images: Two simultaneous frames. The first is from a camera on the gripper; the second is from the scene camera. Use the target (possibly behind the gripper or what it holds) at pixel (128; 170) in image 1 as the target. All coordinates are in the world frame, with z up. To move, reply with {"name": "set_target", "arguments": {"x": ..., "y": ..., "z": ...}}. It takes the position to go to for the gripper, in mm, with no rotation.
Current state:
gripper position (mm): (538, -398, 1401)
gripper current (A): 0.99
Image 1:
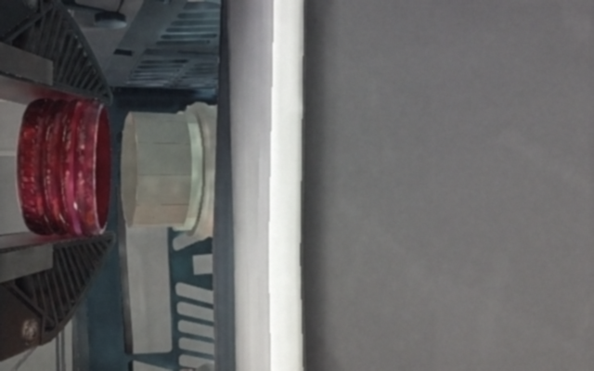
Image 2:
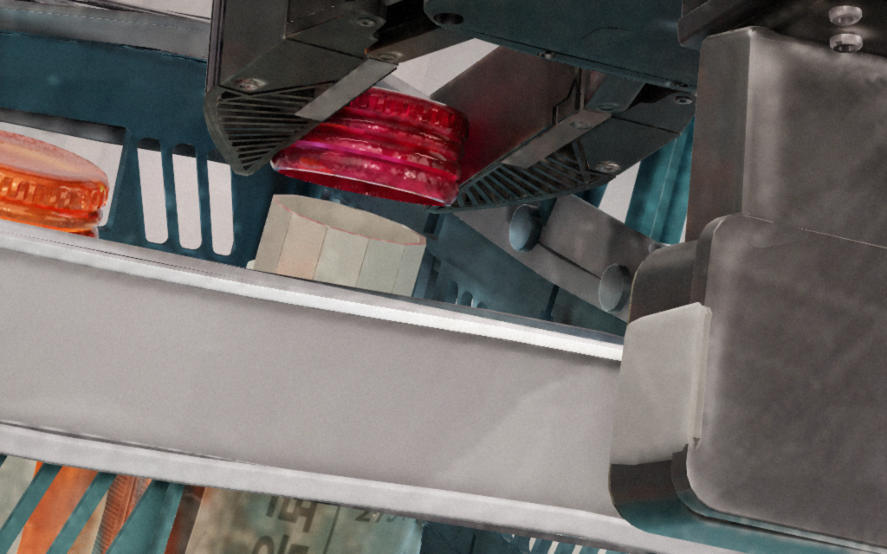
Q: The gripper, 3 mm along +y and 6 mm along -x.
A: {"name": "set_target", "arguments": {"x": 532, "y": -395, "z": 1401}}
